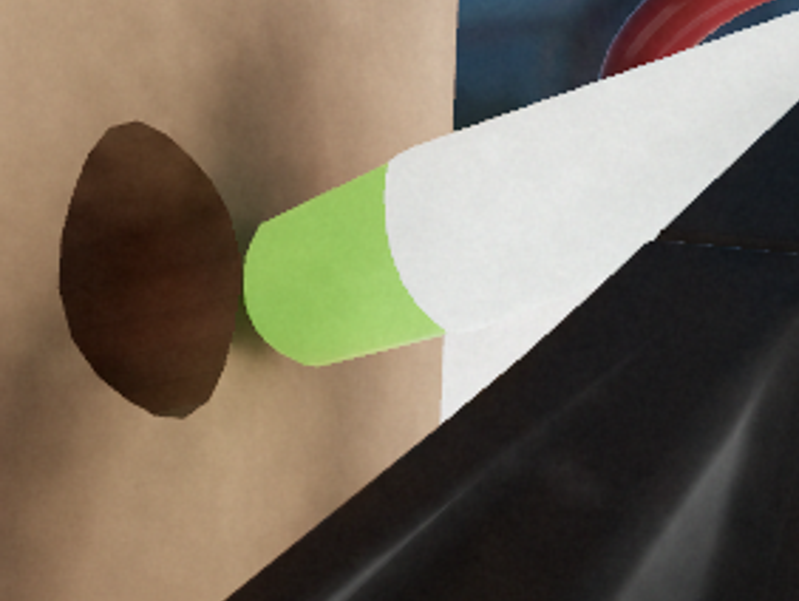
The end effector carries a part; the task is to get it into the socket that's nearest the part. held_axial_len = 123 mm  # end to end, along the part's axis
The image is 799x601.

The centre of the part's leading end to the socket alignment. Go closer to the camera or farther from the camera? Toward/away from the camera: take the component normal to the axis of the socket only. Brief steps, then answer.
Leading end at [279, 297], socket at [160, 267]
Gap along the axis ≈ 2.1 mm
Pushed straight in, it lands at [246, 305]
Its miss has a component of 79.1 px farther from the camera
Scale that way ≈ 9.44 px/mm
Offset = 79.1 / 9.44 = 8.4 mm
So: Closer

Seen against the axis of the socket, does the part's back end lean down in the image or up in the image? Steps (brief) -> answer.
Leading end at [279, 297]
30 mm back along its center line: [726, 136]
If it were straight, that would be at [742, 194]
The difference has a component of 60.4 px up in the image
At about 15.34 px/mm, that's 60.4 / 15.34 = 3.9 mm
Its back end leans asin(3.9 / 30) = 7° that way, so its leading end points down in the image
So: Up

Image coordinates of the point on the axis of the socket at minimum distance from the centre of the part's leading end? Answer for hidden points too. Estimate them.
[198, 259]
